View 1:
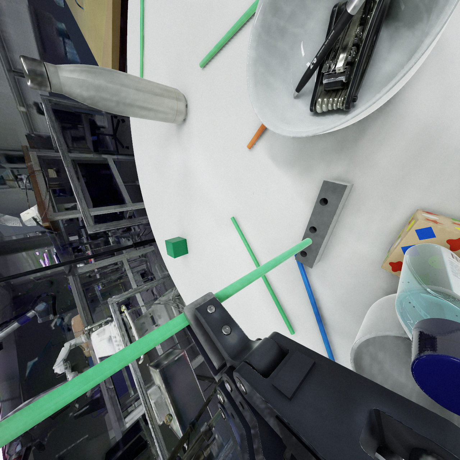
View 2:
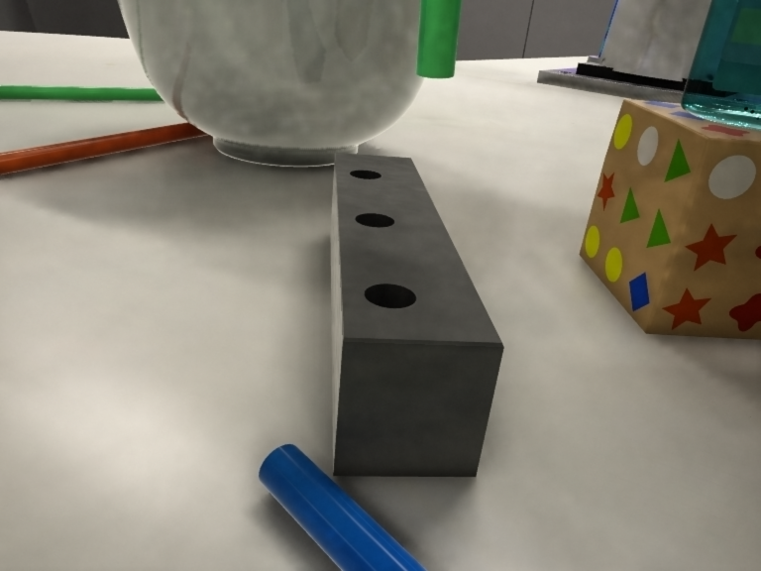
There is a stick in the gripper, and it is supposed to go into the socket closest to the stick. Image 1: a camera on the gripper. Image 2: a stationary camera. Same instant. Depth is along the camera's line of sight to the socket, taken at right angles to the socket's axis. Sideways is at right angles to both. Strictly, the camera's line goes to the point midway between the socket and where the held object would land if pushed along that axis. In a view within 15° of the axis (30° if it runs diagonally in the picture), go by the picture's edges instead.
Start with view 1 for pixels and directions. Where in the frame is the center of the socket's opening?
[312, 229]
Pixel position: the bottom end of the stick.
[308, 241]
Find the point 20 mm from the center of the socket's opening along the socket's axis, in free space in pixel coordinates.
[306, 233]
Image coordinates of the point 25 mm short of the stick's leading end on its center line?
[296, 248]
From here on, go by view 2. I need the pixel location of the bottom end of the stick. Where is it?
[435, 74]
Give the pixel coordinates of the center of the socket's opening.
[374, 220]
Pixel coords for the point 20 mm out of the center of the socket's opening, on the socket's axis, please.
[382, 135]
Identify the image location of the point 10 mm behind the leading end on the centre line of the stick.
[439, 22]
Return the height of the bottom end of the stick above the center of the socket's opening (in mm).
33.9
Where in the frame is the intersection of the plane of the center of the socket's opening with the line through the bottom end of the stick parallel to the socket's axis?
[416, 225]
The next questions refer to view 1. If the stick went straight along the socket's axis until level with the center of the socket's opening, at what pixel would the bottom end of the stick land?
[319, 234]
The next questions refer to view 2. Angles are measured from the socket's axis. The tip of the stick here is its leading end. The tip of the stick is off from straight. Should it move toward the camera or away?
toward
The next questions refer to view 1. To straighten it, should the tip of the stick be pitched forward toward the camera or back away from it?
The tip should be pitched back away from the camera.
